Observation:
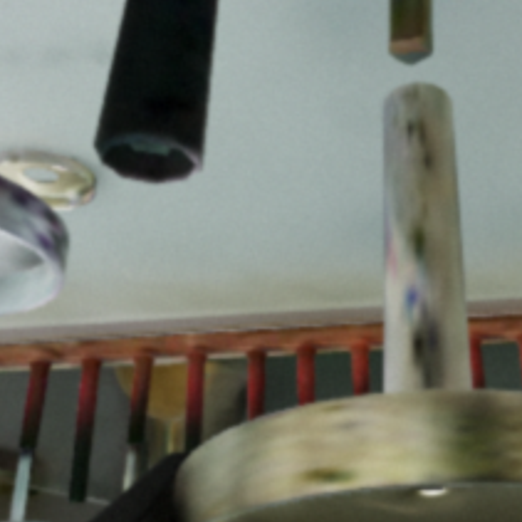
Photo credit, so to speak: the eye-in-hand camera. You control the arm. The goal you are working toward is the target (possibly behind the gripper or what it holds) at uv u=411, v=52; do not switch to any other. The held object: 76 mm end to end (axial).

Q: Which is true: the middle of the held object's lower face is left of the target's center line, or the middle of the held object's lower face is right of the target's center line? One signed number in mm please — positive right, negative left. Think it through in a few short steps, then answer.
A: Leading end at (417, 106), target at (411, 52)
Gap along the axis ≈ 11.9 mm
Pushed straight on, it lands at (415, 51)
Its miss has a component of 4.5 px right
Scale that way ≈ 5.42 px/mm
Offset = 4.5 / 5.42 = 0.8 mm
=> 0.8
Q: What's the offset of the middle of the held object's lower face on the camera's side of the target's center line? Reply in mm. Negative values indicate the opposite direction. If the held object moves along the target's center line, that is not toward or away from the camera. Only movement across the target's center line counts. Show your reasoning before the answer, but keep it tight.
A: Leading end at (417, 106), target at (411, 52)
Gap along the axis ≈ 11.9 mm
Pushed straight on, it lands at (415, 51)
Its miss has a component of 0.9 px toward the camera
Scale that way ≈ 3.23 px/mm
Offset = 0.9 / 3.23 = 0.3 mm
=> 0.3
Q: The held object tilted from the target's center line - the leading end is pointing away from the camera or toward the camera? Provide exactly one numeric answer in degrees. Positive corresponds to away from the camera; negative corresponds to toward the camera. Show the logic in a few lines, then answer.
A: If it were straight, the held object would be seen about 58° from end-on
It's seen about 48° from end-on
Its back end leans 58 - 48 = 10° toward the camera, so its leading end points away from the camera
=> 10
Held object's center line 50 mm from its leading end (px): (427, 366)
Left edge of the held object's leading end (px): (383, 108)
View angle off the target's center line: 54 degrees
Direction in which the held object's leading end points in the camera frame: [-0.04, -0.82, 0.57]
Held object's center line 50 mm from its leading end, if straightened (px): (429, 386)
